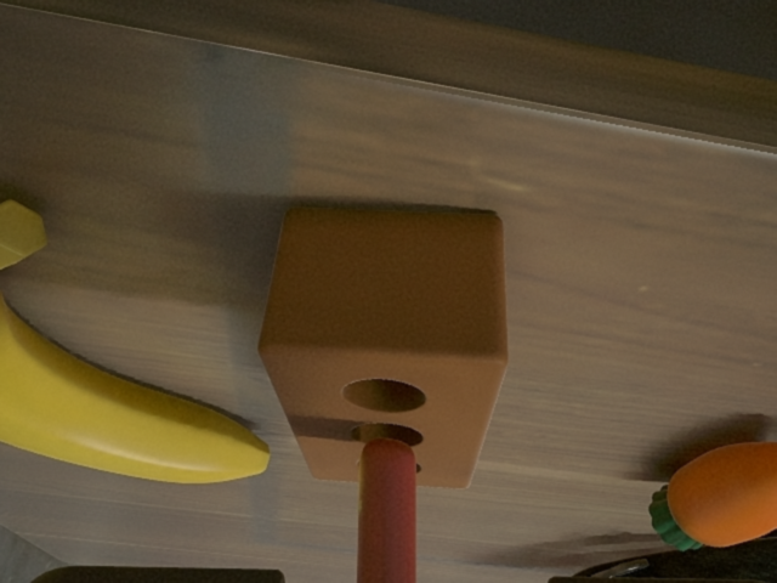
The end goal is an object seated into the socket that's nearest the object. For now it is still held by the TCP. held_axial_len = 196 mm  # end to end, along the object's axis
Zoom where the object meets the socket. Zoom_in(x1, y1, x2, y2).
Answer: zoom_in(330, 363, 550, 583)
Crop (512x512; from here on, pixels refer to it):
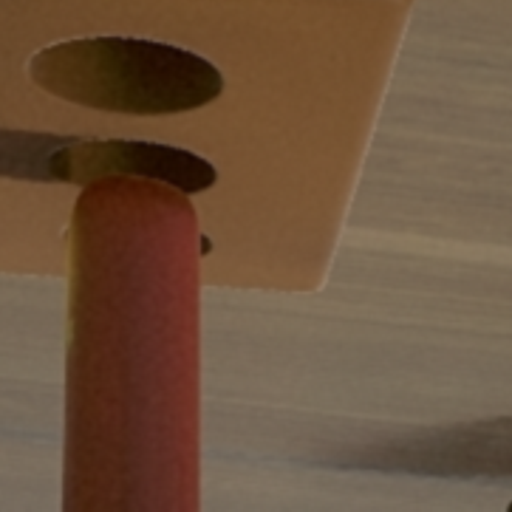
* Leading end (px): (134,183)
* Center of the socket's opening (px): (131,170)
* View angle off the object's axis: 67.4 degrees
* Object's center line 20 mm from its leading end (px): (118,356)
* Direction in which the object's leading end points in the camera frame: [0.09, -0.80, 0.59]
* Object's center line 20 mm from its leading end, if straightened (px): (121,360)
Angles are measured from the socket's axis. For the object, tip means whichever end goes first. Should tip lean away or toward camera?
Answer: toward
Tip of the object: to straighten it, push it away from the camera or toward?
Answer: Toward
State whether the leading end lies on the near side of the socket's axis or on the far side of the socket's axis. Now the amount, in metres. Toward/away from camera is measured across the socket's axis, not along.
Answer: Near side, 0.0021 m
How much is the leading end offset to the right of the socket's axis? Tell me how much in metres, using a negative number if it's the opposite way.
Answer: 0.0005
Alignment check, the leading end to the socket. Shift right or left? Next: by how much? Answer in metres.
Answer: Left, 0.0005 m
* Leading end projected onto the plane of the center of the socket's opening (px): (135,164)
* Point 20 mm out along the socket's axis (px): (118,343)
